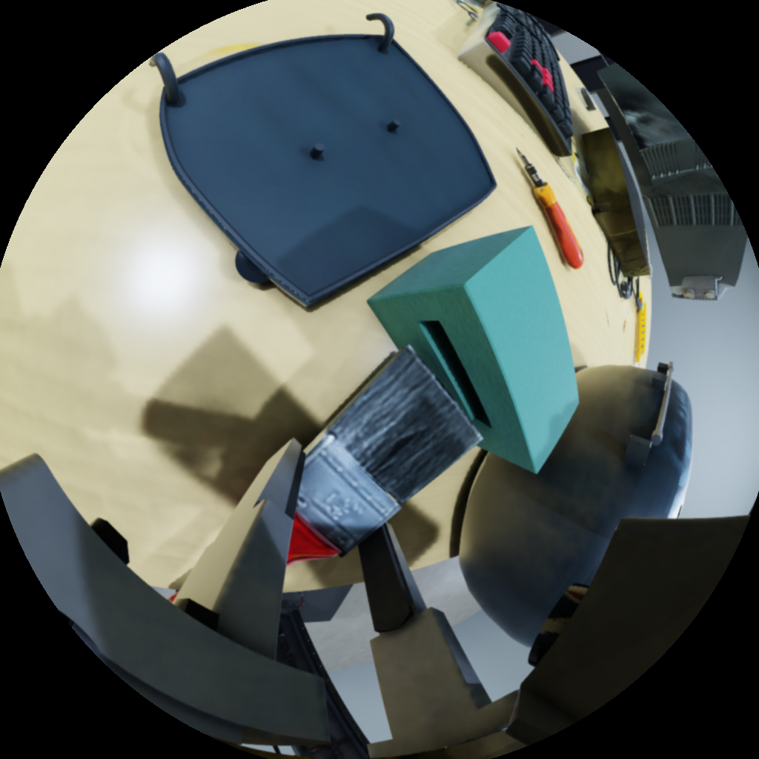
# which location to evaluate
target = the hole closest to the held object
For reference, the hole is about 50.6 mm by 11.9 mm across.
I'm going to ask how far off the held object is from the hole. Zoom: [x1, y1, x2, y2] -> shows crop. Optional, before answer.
[170, 200, 560, 590]
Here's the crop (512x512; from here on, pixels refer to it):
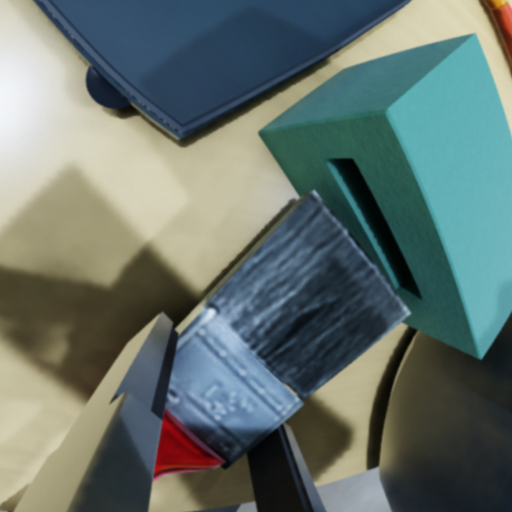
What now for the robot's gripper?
Roll the held object 17.6° clockwise, as seen from its back end. Move the held object 9.7 mm to the near side. Then slide it straight in.
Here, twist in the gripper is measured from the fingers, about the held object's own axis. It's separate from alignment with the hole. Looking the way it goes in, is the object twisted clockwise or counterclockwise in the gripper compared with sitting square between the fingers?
It's twisted counterclockwise in the gripper.
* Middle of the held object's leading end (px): (360, 254)
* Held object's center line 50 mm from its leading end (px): (234, 378)
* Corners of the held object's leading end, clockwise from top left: (304, 193), (315, 188), (412, 312), (395, 309)
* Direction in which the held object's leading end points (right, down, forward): [0.72, -0.66, 0.23]
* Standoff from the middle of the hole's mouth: 4.1 mm
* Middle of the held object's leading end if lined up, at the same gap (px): (370, 245)
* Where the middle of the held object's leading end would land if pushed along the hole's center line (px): (369, 245)
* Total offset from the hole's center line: 9.7 mm
